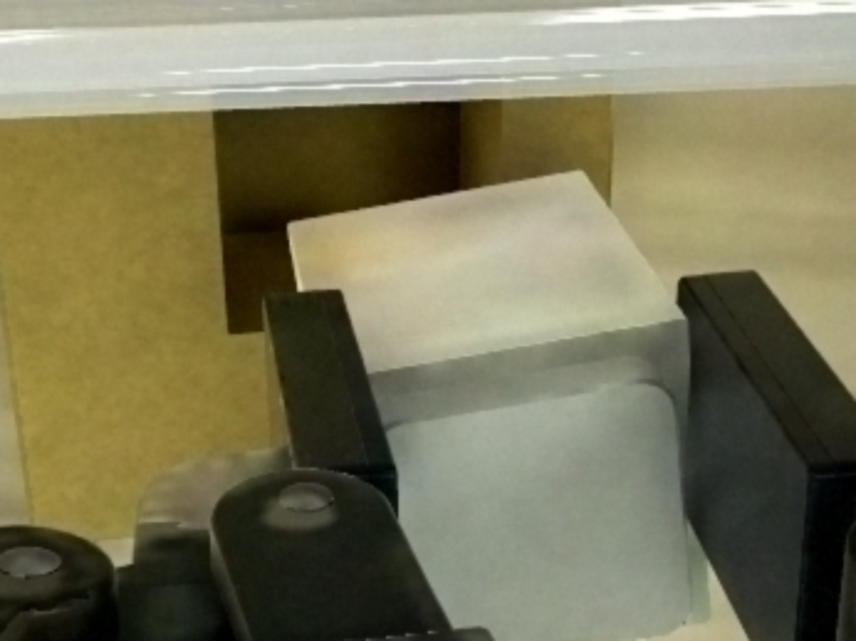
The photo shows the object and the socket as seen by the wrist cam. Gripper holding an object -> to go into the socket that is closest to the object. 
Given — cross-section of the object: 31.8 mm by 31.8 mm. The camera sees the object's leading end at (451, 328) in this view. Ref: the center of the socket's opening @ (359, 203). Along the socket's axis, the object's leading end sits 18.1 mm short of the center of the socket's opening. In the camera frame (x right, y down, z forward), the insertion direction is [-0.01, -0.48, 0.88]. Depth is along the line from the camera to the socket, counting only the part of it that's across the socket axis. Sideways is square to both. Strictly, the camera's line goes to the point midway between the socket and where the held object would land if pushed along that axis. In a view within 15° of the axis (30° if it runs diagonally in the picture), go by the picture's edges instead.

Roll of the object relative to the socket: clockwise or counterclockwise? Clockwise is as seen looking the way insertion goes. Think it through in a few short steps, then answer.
Across its leading end, its midline runs from (308, 353) to (596, 302)
Matched to the socket, that would run from (306, 339) to (596, 316)
So it's rolled about 6° counterclockwise
Final answer: counterclockwise
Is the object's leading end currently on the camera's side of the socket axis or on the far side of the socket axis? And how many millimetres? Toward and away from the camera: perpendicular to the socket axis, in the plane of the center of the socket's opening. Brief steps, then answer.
Leading end at (451, 328), socket at (359, 203)
Gap along the axis ≈ 18.1 mm
Pushed straight in, it lands at (424, 250)
Its miss has a component of 64.7 px away from the camera
Scale that way ≈ 7.42 px/mm
Offset = 64.7 / 7.42 = 8.7 mm
Final answer: far side, 8.7 mm
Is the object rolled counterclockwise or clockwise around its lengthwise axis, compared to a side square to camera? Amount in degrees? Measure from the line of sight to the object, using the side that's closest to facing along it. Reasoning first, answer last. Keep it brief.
Across its leading end, its midline runs from (308, 353) to (596, 302)
Square to the camera, that would run from (316, 380) to (589, 274)
So it's rolled about 13° clockwise
Final answer: clockwise, 13 deg
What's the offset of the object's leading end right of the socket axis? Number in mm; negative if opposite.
5.5
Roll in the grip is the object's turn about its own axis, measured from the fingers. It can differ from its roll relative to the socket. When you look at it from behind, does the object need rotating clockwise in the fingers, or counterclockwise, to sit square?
clockwise
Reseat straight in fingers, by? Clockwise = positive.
+7°
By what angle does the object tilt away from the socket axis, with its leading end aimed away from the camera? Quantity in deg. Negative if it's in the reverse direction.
6
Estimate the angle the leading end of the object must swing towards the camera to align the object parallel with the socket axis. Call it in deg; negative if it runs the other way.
6
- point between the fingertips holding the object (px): (499, 384)
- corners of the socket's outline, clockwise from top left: (210, 86), (502, 60), (498, 312), (227, 334)
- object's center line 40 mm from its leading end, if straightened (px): (530, 553)
